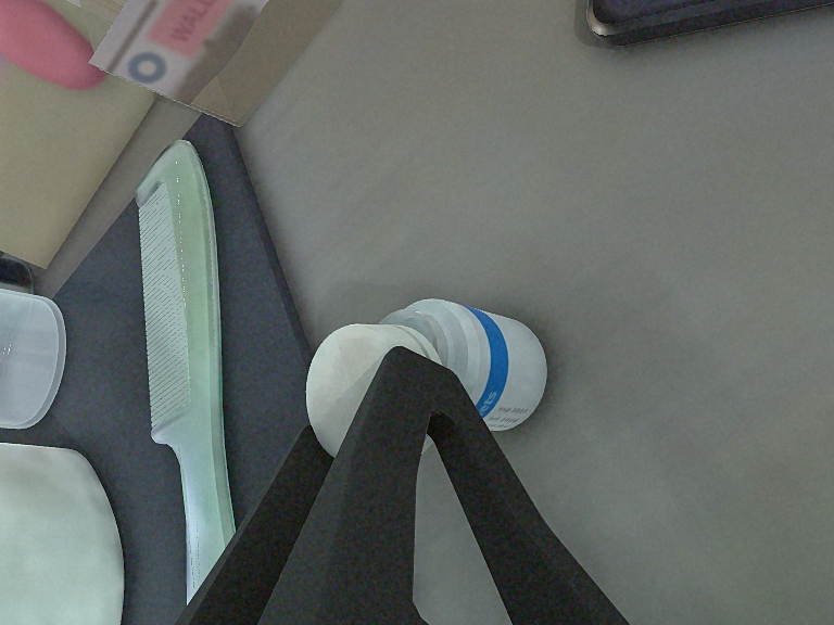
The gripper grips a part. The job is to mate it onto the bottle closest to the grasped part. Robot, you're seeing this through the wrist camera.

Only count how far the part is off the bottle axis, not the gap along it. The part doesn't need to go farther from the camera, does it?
Yes, it does.
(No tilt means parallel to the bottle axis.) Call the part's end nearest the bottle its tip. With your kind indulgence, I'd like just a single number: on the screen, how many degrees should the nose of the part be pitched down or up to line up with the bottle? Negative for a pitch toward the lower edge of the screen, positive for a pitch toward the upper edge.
-5.9°
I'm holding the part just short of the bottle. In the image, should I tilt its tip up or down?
Down
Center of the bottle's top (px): [399, 356]
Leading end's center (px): [393, 393]
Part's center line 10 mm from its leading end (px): [358, 394]
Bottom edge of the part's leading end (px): [388, 461]
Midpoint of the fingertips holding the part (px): [374, 401]
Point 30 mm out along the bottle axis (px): [294, 338]
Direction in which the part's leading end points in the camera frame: [0.65, 0.06, 0.76]
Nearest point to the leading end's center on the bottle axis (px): [370, 351]
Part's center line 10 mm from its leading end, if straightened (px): [359, 388]
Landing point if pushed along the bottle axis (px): [423, 396]
